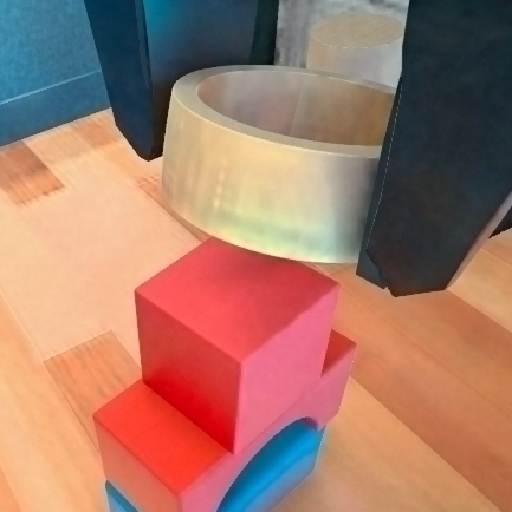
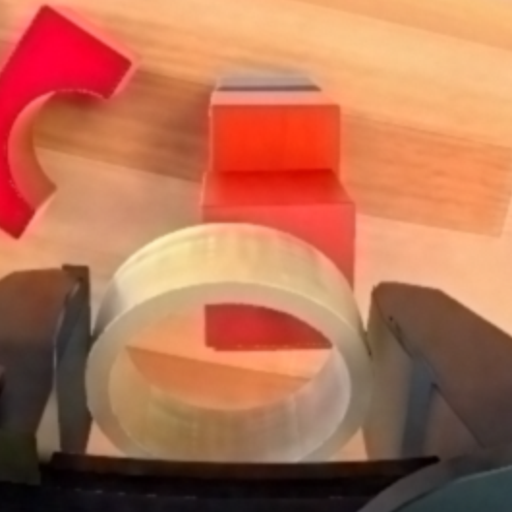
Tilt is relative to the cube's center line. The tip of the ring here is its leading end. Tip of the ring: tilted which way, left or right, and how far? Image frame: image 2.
2° to the right
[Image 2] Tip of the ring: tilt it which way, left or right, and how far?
2° to the left
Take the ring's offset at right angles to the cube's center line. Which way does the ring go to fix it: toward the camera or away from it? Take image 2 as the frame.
Away from the camera, 1.2 mm.
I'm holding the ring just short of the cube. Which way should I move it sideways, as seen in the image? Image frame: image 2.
Right.
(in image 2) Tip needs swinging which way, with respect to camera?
Away from the camera.
